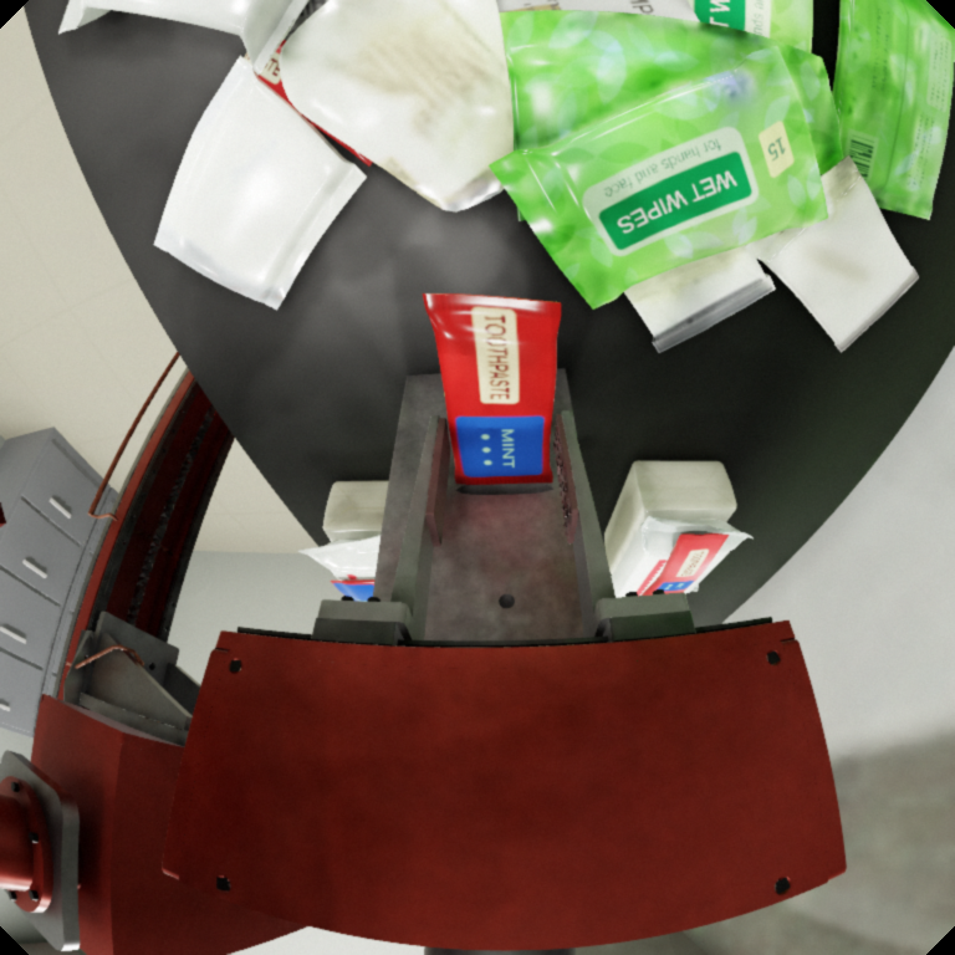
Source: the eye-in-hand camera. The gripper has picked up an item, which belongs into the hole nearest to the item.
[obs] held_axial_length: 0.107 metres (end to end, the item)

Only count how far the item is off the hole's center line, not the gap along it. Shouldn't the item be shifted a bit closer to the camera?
Yes
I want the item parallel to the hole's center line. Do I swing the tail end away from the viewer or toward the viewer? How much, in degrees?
0°
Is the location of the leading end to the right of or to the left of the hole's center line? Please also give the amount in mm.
0 mm
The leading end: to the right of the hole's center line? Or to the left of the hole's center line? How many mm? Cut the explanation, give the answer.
0 mm
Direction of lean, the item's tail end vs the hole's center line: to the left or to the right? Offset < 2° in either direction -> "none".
none
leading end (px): x=504, y=483
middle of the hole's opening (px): x=504, y=489
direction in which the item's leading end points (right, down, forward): [0.09, 0.59, 0.80]
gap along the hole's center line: 2 mm
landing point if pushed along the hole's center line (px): x=504, y=485
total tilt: 1°
